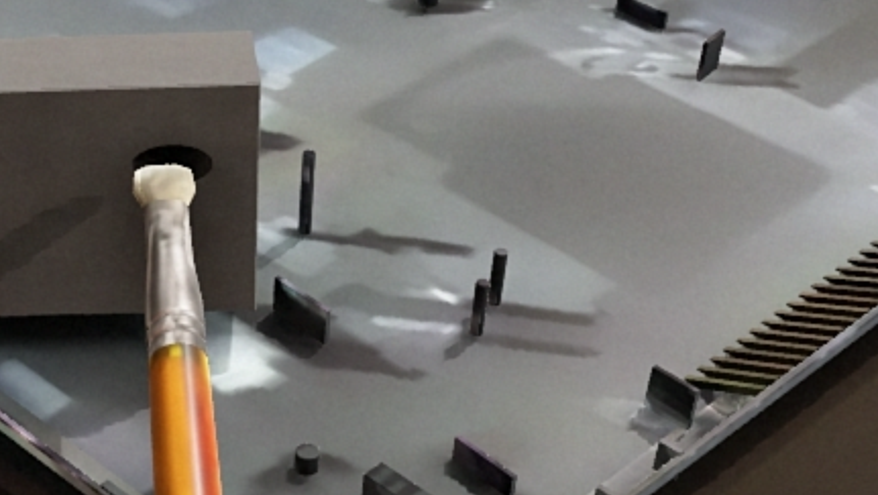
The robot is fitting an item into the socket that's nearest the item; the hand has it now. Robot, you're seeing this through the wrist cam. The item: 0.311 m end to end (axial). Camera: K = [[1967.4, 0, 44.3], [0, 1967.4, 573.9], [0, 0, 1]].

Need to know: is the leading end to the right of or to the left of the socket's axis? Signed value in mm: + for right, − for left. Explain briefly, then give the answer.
Leading end at (162, 166), socket at (171, 164)
Gap along the axis ≈ 4.5 mm
Pushed straight in, it lands at (161, 155)
Its miss has a component of 9.4 px left
Scale that way ≈ 6.23 px/mm
Offset = 9.4 / 6.23 = 1.5 mm
=> -1.5

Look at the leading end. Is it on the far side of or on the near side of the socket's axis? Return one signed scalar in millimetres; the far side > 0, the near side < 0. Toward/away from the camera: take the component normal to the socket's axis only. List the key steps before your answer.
Leading end at (162, 166), socket at (171, 164)
Gap along the axis ≈ 4.5 mm
Pushed straight in, it lands at (161, 155)
Its miss has a component of 10.4 px to the near side
Scale that way ≈ 5.89 px/mm
Offset = 10.4 / 5.89 = 1.8 mm
=> -1.8

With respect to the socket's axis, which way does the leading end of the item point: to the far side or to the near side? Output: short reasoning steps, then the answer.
If it were straight, the item would be seen about 22° from end-on
It's seen about 40° from end-on
Its back end leans 40 - 22 = 18° to the far side, so its leading end points to the near side
=> near side

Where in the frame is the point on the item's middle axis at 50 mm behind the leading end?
(179, 393)

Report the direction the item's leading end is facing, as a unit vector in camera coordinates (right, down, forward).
[-0.01, -0.78, 0.63]

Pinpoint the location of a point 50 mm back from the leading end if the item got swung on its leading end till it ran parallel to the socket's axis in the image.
(171, 304)

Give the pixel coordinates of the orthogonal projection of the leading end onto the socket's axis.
(172, 175)
